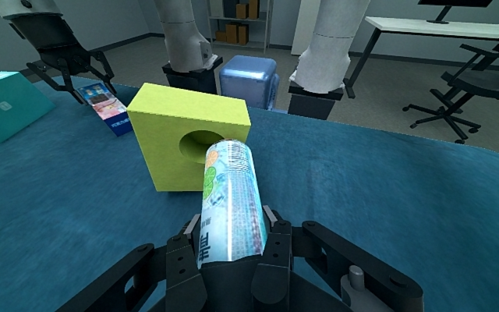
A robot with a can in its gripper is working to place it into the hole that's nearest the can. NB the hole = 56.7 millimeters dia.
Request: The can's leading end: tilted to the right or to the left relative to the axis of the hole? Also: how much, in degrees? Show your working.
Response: Leading end at (229, 153)
50 mm back along its center line: (231, 189)
If it were straight, that would be at (231, 188)
The difference has a component of 0.8 px to the left
At about 0.96 px/mm, that's 0.8 / 0.96 = 0.8 mm
Its tail end leans asin(0.8 / 50) = 1° that way, so its leading end points to the right
Answer: Right, 1°

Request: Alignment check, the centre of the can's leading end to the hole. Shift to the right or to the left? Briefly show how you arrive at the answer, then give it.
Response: Leading end at (229, 153), hole at (204, 148)
Gap along the axis ≈ 2.5 mm
Pushed straight in, it lands at (228, 151)
Its miss has a component of 24.0 px to the right
Scale that way ≈ 0.83 px/mm
Offset = 24.0 / 0.83 = 28.9 mm
Answer: Left

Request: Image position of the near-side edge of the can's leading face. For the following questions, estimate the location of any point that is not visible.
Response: (230, 138)

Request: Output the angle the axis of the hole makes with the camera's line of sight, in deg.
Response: 46°

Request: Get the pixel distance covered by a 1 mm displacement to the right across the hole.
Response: 0.9

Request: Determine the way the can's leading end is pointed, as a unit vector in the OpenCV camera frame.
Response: [-0.13, -0.76, 0.64]

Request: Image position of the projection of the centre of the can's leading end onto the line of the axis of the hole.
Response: (204, 150)
